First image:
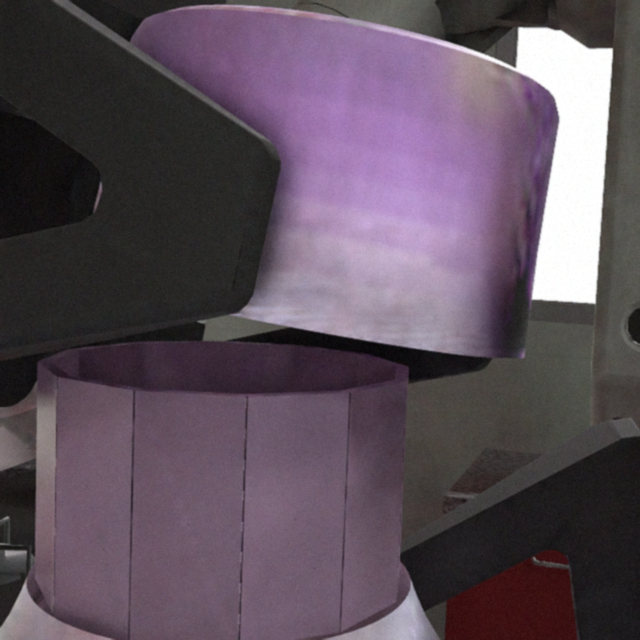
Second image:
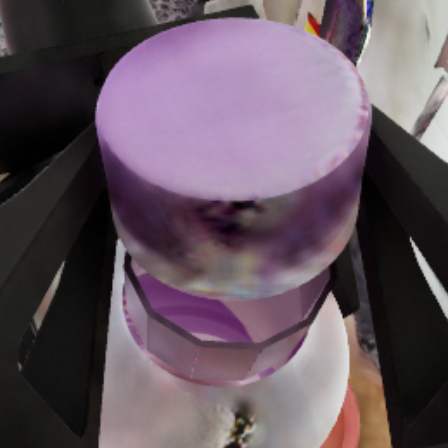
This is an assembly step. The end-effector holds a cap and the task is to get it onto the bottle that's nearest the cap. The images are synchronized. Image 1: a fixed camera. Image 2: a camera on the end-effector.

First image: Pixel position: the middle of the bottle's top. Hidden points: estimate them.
[227, 363]
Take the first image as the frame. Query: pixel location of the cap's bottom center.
[301, 318]
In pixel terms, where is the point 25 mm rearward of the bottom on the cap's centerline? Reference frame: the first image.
[343, 93]
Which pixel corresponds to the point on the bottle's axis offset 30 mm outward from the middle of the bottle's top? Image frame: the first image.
[236, 99]
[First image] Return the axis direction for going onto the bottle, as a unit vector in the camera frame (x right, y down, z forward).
[-0.04, 0.99, 0.10]
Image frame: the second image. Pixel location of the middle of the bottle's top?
[233, 251]
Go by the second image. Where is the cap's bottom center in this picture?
[234, 194]
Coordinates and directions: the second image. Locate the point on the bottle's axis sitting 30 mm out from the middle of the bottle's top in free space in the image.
[256, 165]
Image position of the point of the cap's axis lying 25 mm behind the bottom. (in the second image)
[233, 103]
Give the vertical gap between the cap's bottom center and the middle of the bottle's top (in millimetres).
6.1 mm
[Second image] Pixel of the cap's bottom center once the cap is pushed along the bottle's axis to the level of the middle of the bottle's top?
[231, 209]
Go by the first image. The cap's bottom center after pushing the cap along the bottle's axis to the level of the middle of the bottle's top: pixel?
[299, 373]
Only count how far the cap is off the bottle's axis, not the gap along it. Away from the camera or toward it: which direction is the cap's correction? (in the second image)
Toward the camera.
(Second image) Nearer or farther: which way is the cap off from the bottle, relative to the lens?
Farther
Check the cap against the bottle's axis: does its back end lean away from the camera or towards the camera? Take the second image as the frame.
away
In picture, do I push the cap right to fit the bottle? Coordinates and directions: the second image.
Yes
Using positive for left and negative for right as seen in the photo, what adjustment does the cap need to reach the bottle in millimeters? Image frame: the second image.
-2.4 mm
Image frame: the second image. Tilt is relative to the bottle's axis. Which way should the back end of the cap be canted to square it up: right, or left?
It should be canted right.
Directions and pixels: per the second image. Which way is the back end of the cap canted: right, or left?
It's canted left.
